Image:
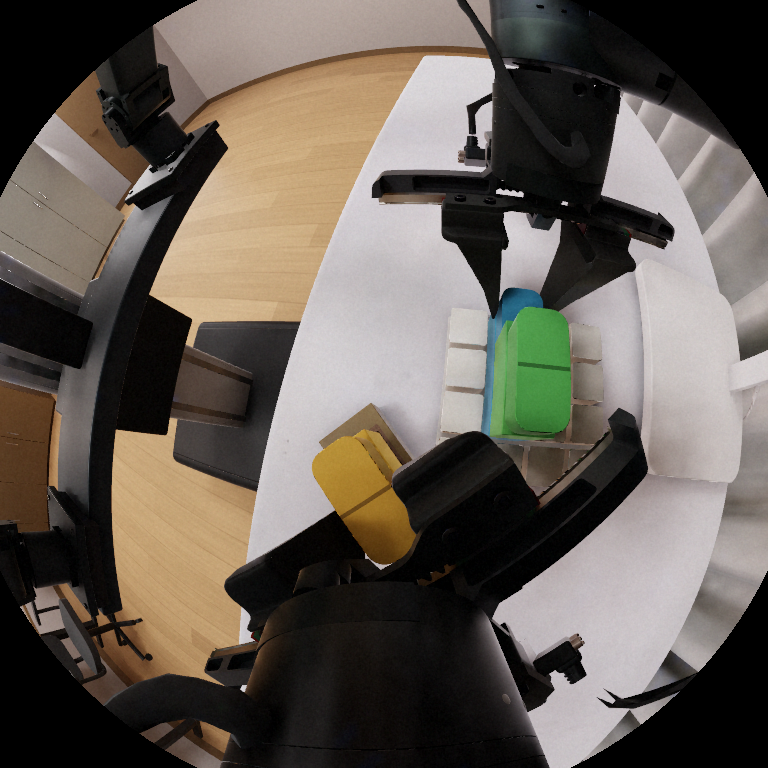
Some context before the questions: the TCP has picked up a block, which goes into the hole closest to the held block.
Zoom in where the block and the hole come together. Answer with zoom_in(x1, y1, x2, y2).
zoom_in(300, 380, 490, 570)
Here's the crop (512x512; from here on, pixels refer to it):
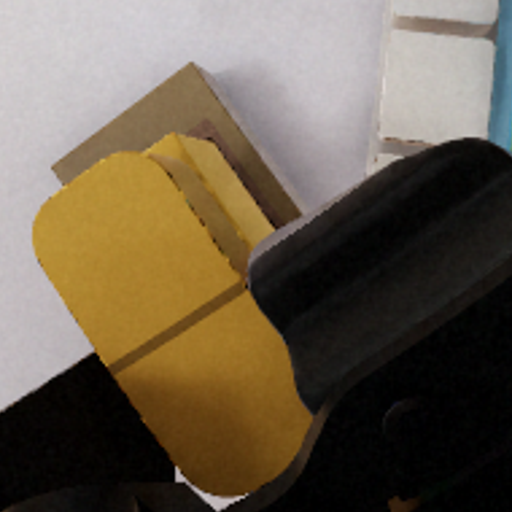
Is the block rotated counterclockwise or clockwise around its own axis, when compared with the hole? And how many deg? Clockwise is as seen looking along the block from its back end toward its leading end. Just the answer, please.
clockwise, 1°
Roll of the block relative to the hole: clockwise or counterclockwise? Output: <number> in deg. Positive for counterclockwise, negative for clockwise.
-1
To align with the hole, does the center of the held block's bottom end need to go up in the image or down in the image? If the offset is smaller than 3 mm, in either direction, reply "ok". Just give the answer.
ok
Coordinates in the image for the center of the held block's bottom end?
[236, 285]
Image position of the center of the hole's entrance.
[233, 271]
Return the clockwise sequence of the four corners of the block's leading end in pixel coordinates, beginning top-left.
[112, 211], [212, 140], [366, 356], [259, 424]
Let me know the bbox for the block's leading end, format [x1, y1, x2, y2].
[112, 140, 366, 424]
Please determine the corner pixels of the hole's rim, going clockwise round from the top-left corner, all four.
[115, 205], [210, 135], [356, 335], [255, 402]
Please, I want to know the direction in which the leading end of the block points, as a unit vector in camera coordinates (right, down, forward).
[0.18, 0.21, 0.96]
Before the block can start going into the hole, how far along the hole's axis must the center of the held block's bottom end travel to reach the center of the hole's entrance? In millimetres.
Unclear from nearly end-on: probably 4 to 25 mm. A side view would settle it.
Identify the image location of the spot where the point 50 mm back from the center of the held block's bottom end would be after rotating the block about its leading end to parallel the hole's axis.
[185, 323]
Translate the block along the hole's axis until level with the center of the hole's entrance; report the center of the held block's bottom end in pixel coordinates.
[249, 274]
